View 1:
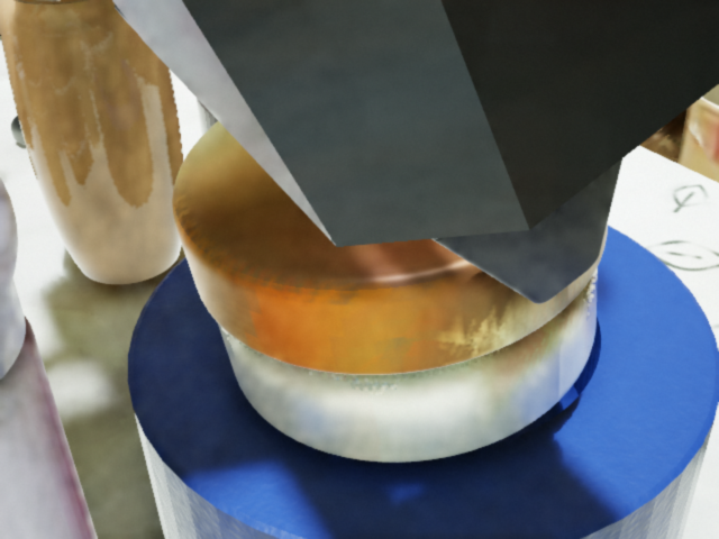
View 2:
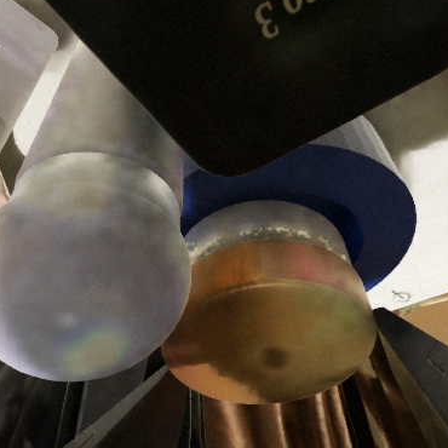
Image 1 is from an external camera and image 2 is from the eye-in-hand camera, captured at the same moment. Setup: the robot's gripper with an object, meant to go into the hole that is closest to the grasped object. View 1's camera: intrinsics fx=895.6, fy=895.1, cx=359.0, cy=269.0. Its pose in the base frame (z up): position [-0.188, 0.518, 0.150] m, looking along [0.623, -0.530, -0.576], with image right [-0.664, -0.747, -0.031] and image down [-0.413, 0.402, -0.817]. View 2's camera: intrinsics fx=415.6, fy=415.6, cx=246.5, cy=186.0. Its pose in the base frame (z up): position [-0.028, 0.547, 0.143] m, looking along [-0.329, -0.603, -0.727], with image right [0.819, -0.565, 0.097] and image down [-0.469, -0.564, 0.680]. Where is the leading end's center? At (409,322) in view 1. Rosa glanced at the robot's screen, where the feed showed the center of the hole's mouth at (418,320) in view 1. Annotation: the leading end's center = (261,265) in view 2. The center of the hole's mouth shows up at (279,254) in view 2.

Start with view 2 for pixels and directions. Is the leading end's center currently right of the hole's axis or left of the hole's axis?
left
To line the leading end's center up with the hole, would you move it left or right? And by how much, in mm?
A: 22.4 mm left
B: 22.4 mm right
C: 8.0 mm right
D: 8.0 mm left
C
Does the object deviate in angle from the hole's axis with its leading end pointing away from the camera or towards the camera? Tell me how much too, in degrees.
away, 7°
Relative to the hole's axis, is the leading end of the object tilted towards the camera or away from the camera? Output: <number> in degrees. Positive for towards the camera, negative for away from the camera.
-7
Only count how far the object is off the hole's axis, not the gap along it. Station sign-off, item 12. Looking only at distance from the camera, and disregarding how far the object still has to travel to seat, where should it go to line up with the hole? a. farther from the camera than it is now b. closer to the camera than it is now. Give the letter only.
a
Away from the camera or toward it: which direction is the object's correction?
Away from the camera.
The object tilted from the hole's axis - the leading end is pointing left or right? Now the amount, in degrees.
right, 2°
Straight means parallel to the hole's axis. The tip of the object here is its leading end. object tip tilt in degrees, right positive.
2
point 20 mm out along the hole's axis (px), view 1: (419,237)
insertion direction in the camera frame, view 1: [0.03, 0.82, 0.58]
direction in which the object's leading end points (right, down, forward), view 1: [0.14, 0.77, 0.62]
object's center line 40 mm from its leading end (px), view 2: (270,356)
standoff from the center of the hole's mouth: 6.8 mm
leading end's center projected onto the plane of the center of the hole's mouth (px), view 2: (259,251)
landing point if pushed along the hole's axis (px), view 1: (409,349)
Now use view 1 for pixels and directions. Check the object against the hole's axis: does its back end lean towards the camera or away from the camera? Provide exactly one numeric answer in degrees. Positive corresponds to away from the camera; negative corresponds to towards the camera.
-4
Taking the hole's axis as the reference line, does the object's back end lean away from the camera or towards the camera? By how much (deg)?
towards, 4°
